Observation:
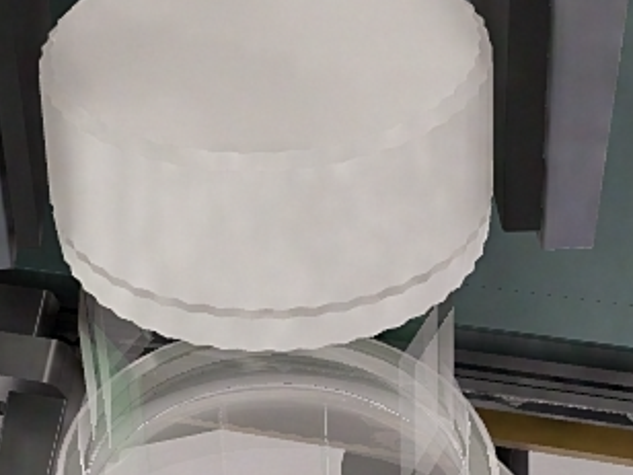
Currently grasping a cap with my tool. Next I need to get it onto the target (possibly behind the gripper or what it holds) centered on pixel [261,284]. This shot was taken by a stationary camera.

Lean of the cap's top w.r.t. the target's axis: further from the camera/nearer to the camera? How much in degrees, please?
further, 2°
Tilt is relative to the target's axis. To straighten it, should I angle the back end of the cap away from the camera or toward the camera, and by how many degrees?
Toward the camera, 2 degrees
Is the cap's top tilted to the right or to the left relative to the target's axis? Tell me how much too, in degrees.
right, 1°
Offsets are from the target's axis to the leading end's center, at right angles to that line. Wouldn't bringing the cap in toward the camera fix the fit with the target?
Yes
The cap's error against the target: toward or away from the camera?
Away
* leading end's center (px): (269, 216)
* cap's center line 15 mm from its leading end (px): (262, 72)
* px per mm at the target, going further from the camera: 7.2
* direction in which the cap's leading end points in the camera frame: [0.11, 0.87, 0.48]
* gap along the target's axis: 3.2 mm
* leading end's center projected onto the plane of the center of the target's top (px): (271, 244)
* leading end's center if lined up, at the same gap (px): (259, 255)
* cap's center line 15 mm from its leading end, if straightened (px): (261, 75)
